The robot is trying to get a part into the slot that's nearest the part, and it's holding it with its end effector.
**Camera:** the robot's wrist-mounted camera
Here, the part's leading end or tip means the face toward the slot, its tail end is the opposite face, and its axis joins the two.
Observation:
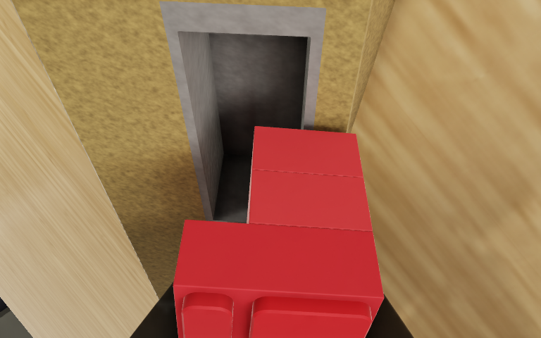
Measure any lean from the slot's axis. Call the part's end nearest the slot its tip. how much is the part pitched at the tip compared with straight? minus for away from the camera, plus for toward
-9°
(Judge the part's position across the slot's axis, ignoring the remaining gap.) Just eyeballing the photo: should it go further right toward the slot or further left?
It should go further left.
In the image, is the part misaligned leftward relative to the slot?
No
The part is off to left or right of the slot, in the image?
Right
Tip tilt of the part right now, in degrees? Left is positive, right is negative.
+3°
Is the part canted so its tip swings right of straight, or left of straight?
Left
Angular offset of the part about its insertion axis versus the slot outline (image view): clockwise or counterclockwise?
clockwise
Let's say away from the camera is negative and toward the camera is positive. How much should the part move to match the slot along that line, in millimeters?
+13.5 mm
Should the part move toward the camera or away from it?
toward
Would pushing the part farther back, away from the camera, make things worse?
Yes
